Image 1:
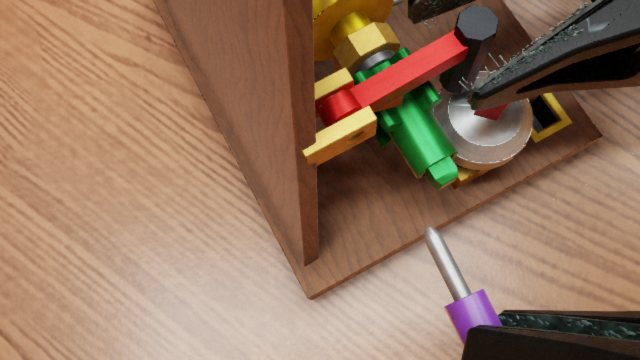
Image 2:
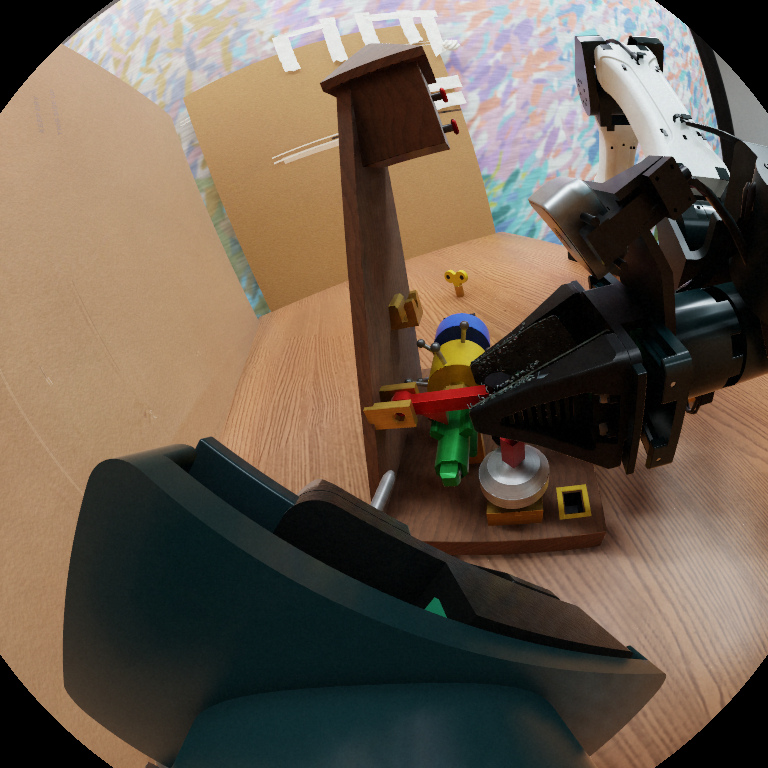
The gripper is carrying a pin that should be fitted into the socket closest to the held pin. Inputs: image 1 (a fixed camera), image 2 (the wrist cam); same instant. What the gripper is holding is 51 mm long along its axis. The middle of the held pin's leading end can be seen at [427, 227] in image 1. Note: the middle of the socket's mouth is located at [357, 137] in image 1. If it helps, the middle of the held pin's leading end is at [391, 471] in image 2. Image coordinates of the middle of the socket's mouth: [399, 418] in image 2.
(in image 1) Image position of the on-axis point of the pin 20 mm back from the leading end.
[455, 283]
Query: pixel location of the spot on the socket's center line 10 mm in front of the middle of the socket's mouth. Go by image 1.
[371, 161]
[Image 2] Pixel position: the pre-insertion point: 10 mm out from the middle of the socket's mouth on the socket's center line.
[396, 430]
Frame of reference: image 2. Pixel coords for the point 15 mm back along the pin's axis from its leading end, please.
[380, 496]
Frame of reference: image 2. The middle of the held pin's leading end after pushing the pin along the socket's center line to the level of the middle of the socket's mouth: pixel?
[406, 416]
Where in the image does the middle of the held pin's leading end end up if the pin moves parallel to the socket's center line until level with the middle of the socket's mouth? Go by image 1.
[368, 130]
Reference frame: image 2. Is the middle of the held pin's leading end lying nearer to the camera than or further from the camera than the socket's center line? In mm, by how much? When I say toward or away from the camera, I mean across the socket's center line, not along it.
2.9 mm nearer
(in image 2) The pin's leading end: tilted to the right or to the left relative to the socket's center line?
right
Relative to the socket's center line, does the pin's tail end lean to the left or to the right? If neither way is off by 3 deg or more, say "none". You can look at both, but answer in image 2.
left
